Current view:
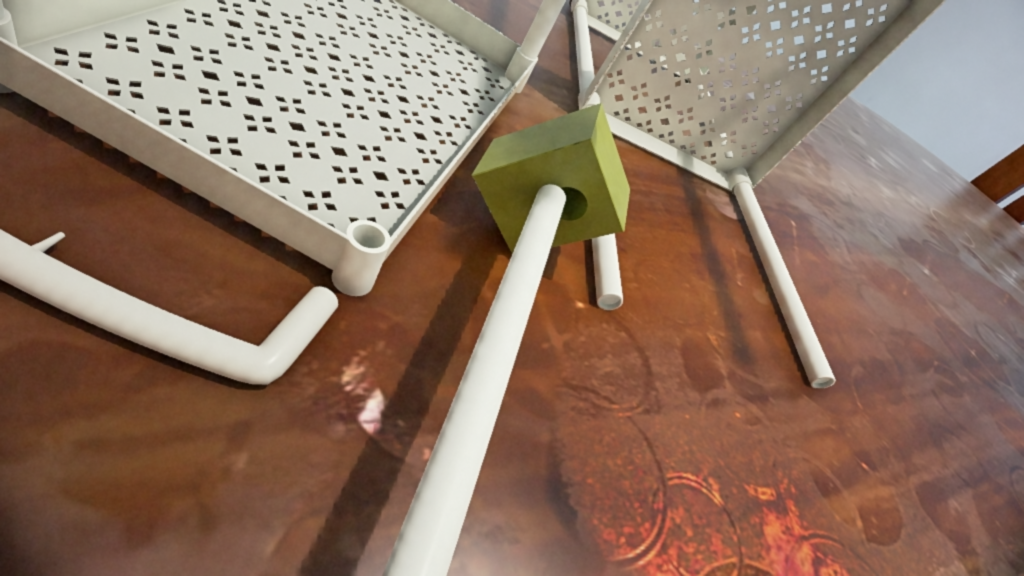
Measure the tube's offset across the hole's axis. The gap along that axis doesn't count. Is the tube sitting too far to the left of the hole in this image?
Yes

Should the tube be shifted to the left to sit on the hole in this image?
No

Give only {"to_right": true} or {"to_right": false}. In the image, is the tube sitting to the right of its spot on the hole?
{"to_right": false}

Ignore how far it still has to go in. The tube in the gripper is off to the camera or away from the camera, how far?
To the camera, 2.3 mm.

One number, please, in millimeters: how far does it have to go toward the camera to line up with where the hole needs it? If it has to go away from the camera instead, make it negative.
-2.3 mm

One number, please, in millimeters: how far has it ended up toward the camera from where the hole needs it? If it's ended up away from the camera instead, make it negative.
+2.3 mm
